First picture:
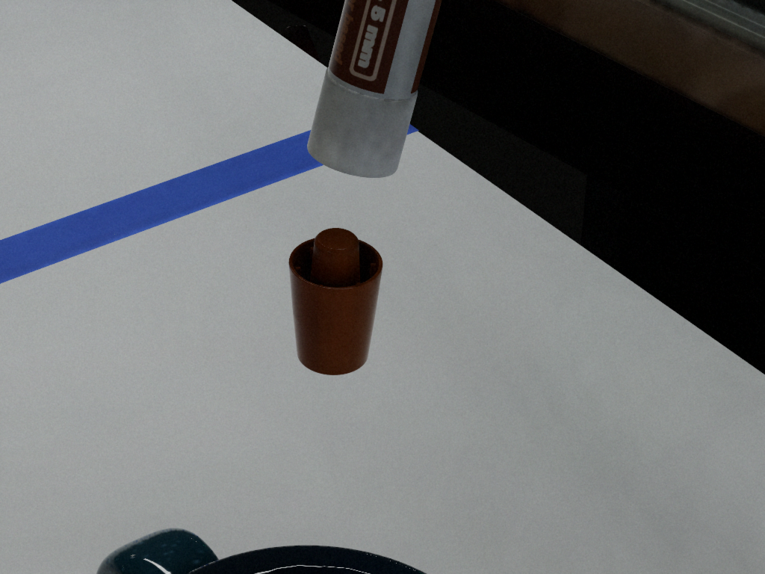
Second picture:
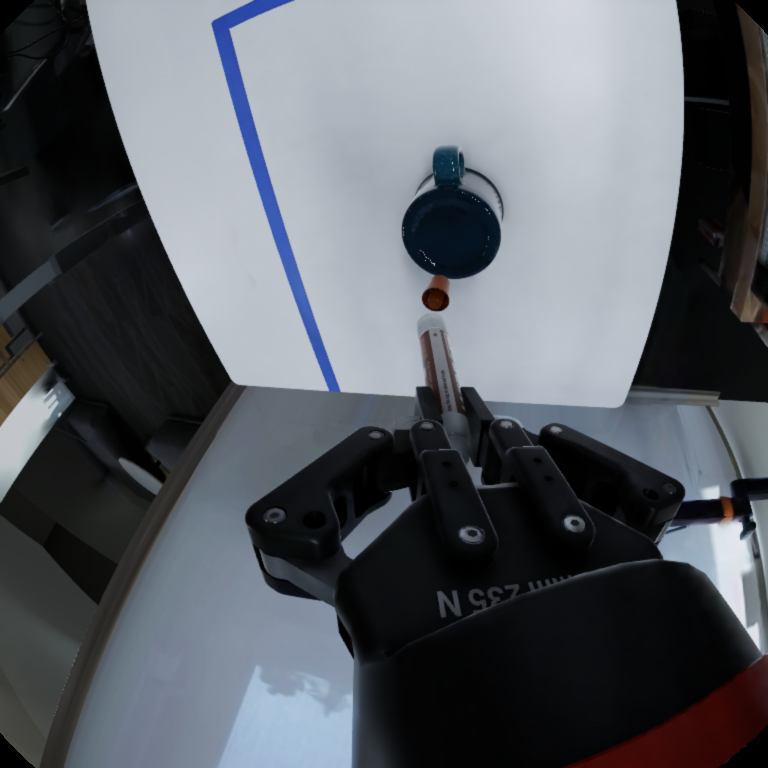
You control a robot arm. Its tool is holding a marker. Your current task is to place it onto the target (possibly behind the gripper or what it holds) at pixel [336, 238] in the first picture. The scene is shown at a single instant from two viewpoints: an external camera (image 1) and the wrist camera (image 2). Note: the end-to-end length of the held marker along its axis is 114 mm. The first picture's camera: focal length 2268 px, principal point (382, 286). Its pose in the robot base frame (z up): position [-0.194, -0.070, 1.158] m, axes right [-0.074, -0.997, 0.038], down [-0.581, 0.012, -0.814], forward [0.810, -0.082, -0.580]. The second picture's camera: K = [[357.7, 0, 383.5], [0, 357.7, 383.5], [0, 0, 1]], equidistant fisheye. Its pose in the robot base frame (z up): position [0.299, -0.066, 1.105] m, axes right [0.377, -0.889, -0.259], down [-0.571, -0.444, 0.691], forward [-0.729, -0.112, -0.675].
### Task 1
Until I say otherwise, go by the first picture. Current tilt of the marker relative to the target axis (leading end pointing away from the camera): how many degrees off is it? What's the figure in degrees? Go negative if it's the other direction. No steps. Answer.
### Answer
-10
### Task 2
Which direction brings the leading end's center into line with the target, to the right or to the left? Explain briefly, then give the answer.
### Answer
Leading end at (352, 158), target at (336, 238)
Gap along the axis ≈ 20.0 mm
Pushed straight on, it lands at (348, 244)
Its miss has a component of 12.4 px to the right
Scale that way ≈ 5.08 px/mm
Offset = 12.4 / 5.08 = 2.4 mm
Answer: left
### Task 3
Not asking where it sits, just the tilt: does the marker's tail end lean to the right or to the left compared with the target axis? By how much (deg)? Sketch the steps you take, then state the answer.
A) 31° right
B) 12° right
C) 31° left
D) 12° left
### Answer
Leading end at (352, 158)
20 mm back along its center line: (377, 62)
If it were straight, that would be at (355, 67)
The difference has a component of 21.8 px to the right
At about 5.35 px/mm, that's 21.8 / 5.35 = 4.1 mm
Its tail end leans asin(4.1 / 20) = 12° that way, so its leading end points to the left
Answer: B
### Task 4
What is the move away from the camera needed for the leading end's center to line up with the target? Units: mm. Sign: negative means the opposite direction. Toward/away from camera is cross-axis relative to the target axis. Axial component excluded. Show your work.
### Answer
The first picture: leading end at (352, 158), target at (336, 238)
The second picture: leading end at (431, 325), target at (434, 304)
Let g be the gap along the axis, d the offset away from the first picture's camera, and s the offset to the right in the first picture
s ≈ 2.4 mm
In the first picture it looks 15.4 mm out along the axis: 0.83 g + 0.56 d = 15.4
In the second picture it looks 13.0 mm out along the axis: 0.54 g - 0.8 d + 0.27 s = 13.0
Solving: g = 19.9 mm, d = -2.0 mm
Answer: +2.0
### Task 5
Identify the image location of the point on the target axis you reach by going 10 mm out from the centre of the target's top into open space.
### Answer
(338, 196)
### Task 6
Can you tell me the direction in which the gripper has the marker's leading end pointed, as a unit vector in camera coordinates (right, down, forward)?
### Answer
[-0.24, 0.88, 0.41]
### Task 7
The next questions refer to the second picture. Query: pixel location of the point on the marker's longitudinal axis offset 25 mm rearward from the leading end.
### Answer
(435, 349)
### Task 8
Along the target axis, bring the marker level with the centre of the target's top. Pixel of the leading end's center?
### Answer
(435, 308)
